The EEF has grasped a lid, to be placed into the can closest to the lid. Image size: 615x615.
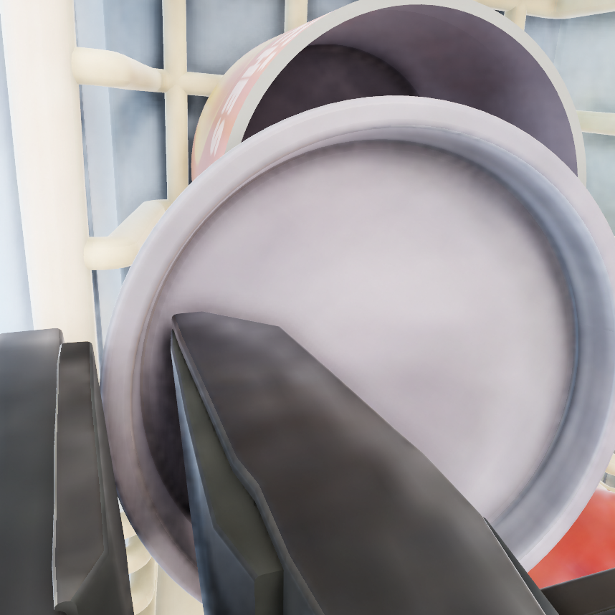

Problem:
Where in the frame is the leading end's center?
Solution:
[378, 379]
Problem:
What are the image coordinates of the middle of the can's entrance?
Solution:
[417, 215]
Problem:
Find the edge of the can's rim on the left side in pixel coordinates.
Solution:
[228, 227]
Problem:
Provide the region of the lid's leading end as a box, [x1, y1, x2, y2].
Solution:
[133, 135, 575, 584]
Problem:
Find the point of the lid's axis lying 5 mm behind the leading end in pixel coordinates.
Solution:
[393, 390]
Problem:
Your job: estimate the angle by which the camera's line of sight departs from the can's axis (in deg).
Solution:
25.2°
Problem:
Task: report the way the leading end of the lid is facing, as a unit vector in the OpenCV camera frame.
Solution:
[-0.33, -0.26, 0.91]
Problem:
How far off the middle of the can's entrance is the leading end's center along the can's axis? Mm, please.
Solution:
26.8 mm
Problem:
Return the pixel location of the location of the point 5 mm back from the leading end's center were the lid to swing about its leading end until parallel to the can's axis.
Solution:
[393, 395]
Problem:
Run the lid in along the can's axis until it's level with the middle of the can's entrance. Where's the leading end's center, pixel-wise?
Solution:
[322, 315]
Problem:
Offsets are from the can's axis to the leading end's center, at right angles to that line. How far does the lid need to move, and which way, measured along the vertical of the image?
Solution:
15.2 mm toward the top
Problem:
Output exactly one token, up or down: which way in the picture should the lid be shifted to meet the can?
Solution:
up
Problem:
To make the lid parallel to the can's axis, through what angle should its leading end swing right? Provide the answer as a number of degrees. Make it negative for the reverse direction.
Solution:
0.3
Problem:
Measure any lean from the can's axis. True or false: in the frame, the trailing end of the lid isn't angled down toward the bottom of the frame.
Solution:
True
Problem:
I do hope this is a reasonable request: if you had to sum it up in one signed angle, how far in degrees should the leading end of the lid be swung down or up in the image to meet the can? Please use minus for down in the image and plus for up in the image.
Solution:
+6.7°
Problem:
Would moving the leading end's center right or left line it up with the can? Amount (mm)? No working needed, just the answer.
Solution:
Right, 16.2 mm
